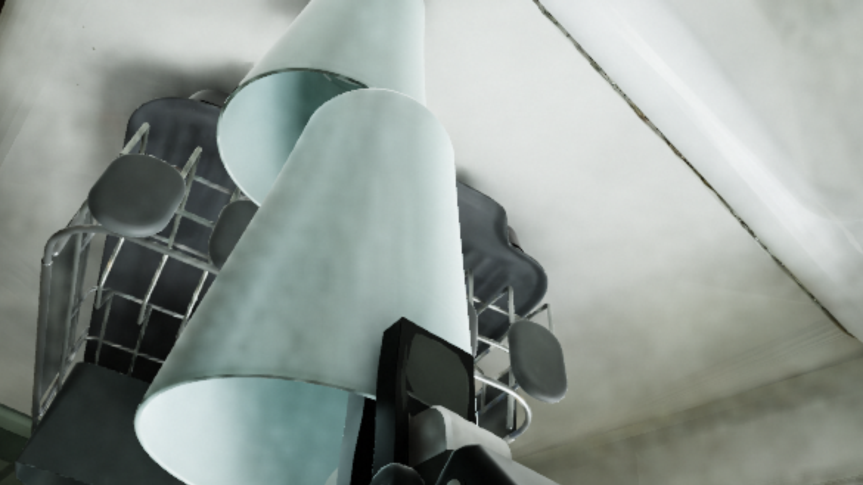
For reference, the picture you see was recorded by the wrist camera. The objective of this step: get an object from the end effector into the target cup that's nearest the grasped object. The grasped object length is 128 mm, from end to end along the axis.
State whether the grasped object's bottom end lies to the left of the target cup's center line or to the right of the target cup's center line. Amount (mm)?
20.3 mm right
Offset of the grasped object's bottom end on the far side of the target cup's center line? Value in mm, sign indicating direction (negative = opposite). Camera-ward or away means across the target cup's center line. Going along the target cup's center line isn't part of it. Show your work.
Leading end at (380, 148), target cup at (322, 161)
Gap along the axis ≈ 9.7 mm
Pushed straight in, it lands at (384, 133)
Its miss has a component of 47.1 px nearer to the camera
Scale that way ≈ 1.89 px/mm
Offset = 47.1 / 1.89 = 24.9 mm
Final answer: -24.9
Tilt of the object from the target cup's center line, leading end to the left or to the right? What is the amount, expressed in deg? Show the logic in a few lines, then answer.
Leading end at (380, 148)
50 mm back along its center line: (357, 244)
If it were straight, that would be at (354, 243)
The difference has a component of 3.1 px to the right
At about 3.02 px/mm, that's 3.1 / 3.02 = 1.0 mm
Its tail end leans asin(1.0 / 50) = 1° that way, so its leading end points to the left
Final answer: 1° left
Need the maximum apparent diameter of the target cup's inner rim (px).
209
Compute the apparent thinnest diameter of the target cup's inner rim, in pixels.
152
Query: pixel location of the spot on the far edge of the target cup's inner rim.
(303, 227)
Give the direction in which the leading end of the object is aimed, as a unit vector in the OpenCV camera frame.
[0.12, -0.75, 0.65]
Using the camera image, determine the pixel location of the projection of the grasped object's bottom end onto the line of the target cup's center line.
(316, 176)
